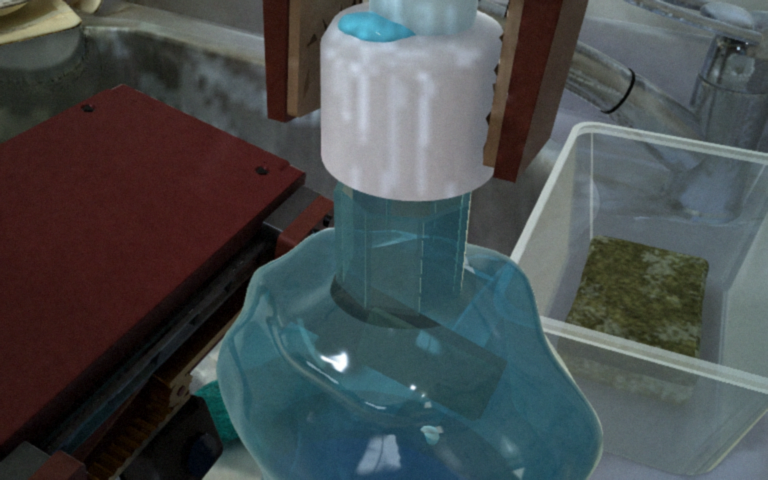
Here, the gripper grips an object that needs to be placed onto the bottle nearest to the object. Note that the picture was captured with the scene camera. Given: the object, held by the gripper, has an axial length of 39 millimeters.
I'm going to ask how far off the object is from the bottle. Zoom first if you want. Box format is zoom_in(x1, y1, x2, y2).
zoom_in(250, 0, 570, 320)
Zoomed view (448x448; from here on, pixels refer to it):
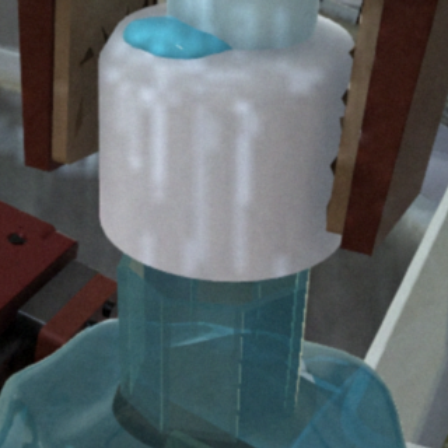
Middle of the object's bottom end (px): (222, 215)
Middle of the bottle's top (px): (216, 258)
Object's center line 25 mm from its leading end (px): (235, 18)
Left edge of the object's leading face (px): (100, 208)
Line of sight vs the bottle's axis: 59°
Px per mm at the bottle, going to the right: 7.8
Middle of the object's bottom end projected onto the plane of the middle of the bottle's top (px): (221, 252)

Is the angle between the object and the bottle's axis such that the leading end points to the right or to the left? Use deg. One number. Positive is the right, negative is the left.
-1

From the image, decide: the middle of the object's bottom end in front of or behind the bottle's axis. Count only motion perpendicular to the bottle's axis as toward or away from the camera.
Behind
